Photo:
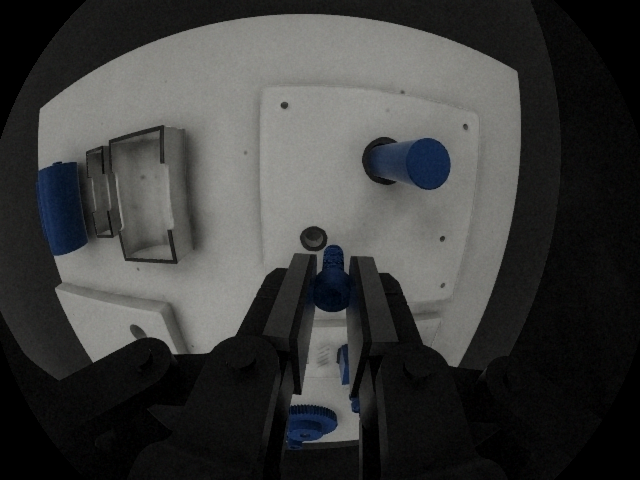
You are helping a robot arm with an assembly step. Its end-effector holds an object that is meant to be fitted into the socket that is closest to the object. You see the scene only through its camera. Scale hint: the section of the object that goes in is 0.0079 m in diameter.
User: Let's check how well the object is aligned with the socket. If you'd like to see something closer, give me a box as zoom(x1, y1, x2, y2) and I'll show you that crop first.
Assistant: zoom(280, 200, 390, 310)
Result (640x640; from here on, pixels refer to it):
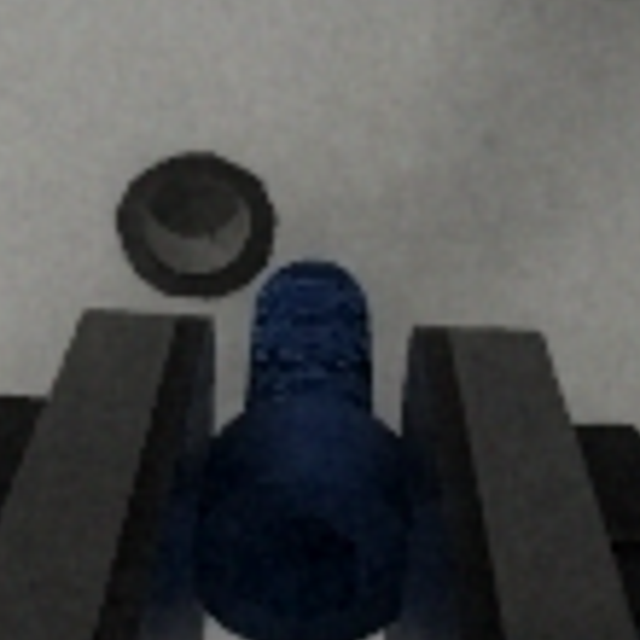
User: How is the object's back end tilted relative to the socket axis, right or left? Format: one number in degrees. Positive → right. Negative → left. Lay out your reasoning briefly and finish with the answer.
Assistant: Leading end at (312, 310)
20 mm back along its center line: (306, 483)
If it were straight, that would be at (348, 448)
The difference has a component of 45.9 px left
At about 17.75 px/mm, that's 45.9 / 17.75 = 2.6 mm
Its back end leans asin(2.6 / 20) = 7° that way, so its leading end points right
Answer: -7
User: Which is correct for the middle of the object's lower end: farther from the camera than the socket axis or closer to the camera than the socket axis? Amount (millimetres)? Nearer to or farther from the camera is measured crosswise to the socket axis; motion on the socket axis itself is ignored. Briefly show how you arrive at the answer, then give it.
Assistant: Leading end at (312, 310), socket at (197, 227)
Gap along the axis ≈ 16.9 mm
Pushed straight in, it lands at (291, 229)
Its miss has a component of 17.5 px farther from the camera
Scale that way ≈ 11.64 px/mm
Offset = 17.5 / 11.64 = 1.5 mm
Answer: farther, 1.5 mm
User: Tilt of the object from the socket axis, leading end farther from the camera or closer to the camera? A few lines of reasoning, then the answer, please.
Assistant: If it were straight, the object would be seen about 24° from end-on
It's seen about 29° from end-on
Its back end leans 29 - 24 = 5° farther from the camera, so its leading end points closer to the camera
Answer: closer
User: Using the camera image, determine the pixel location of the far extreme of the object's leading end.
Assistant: (319, 359)
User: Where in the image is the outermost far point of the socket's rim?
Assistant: (206, 277)
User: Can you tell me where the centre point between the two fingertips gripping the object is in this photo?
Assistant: (303, 538)
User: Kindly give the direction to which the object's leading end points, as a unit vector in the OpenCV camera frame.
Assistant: [0.07, -0.44, 0.90]
